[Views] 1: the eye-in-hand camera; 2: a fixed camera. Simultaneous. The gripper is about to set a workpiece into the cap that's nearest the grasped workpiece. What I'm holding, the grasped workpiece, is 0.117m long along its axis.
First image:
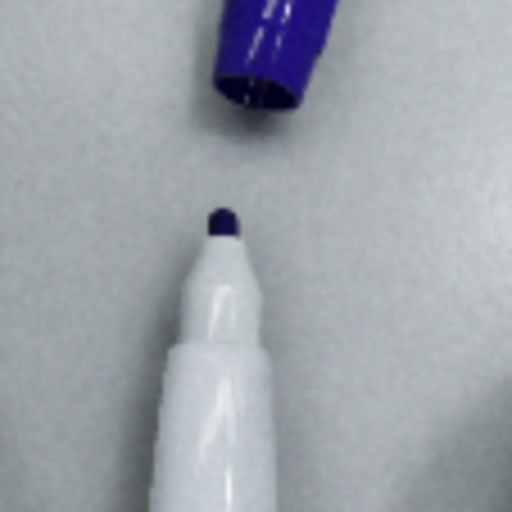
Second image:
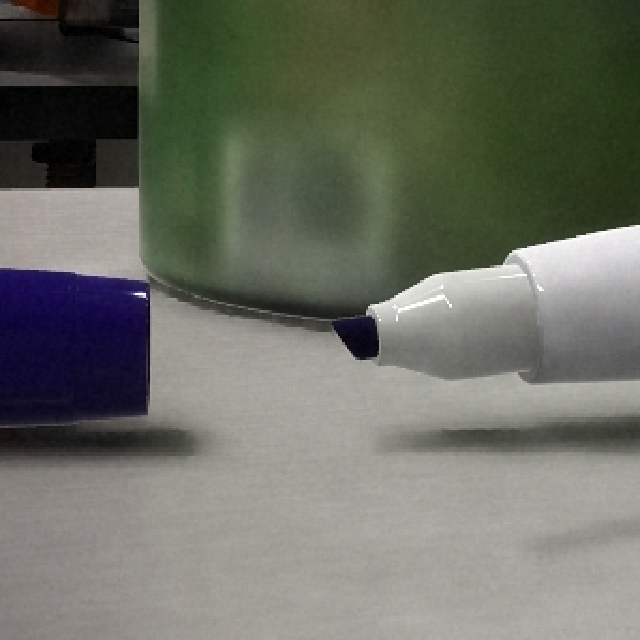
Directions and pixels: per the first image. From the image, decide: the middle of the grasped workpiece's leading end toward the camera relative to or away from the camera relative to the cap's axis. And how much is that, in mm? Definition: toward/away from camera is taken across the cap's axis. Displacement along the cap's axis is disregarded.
Toward, 2 mm
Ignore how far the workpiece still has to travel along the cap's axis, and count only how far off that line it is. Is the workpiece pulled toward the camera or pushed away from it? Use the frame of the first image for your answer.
pulled
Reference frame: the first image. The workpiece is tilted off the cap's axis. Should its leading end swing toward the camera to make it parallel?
Yes
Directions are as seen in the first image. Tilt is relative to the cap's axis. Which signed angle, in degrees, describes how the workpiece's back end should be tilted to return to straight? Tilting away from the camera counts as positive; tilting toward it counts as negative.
+5°
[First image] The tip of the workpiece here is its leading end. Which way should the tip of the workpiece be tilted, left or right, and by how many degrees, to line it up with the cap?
Right, 12 degrees
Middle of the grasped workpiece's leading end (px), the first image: (222, 210)
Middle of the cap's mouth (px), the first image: (256, 93)
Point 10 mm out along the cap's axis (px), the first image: (240, 155)
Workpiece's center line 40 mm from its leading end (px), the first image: (213, 471)
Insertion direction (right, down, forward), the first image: [0.25, -0.97, 0.05]
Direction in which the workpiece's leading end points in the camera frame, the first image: [0.04, -0.99, 0.13]
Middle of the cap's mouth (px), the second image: (148, 349)
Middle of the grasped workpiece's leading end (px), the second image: (331, 333)
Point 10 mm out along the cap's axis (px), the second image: (242, 349)
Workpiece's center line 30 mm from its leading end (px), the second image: (591, 301)
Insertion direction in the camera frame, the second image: [-0.99, -0.01, -0.16]
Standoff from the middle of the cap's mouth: 19 mm
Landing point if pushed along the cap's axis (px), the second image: (148, 331)
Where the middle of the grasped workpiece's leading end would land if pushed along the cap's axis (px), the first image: (254, 88)
